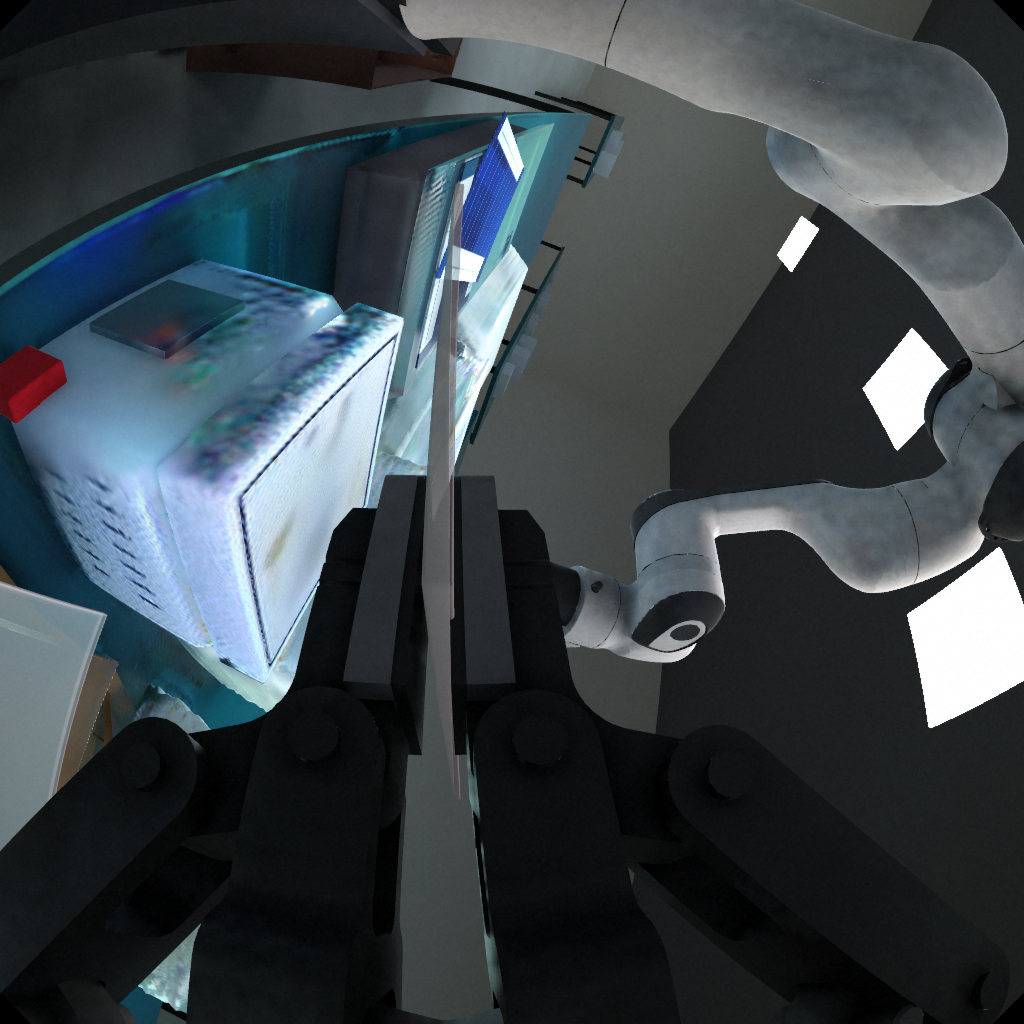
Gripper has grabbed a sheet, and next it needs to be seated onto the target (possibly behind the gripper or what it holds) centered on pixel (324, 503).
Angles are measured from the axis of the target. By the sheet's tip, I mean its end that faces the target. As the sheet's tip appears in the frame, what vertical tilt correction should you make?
Tip tilted up

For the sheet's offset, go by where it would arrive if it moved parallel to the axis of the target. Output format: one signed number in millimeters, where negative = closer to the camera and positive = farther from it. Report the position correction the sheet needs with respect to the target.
17.3

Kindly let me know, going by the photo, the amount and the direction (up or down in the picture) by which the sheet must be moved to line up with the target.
Down, 2.7 mm

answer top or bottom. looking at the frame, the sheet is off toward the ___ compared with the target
top
